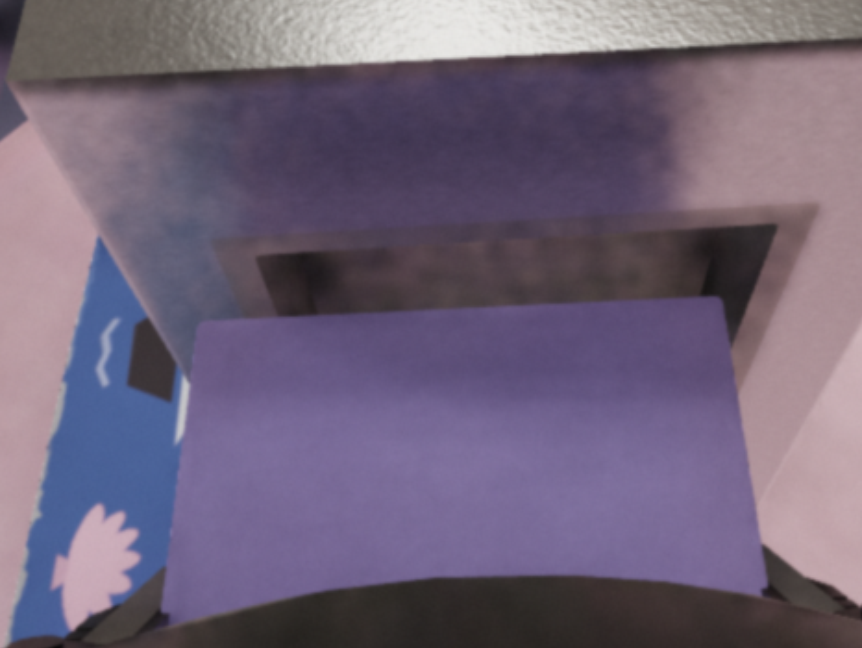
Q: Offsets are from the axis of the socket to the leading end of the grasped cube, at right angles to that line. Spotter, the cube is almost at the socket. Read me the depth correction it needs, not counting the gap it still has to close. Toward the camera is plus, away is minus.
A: -6 mm
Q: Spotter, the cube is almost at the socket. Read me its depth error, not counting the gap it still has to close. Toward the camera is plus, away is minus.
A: +6 mm
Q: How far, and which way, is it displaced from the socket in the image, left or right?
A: 9 mm left
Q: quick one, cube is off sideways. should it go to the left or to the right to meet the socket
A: to the right
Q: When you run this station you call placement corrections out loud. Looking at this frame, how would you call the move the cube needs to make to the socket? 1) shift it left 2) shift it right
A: 2
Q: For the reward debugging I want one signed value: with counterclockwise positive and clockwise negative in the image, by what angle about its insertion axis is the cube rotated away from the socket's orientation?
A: -2.2°
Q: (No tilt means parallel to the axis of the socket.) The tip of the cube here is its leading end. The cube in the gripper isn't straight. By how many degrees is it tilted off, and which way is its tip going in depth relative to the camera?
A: 3.2°, tip toward the camera
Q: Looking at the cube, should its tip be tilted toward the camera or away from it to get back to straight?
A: away
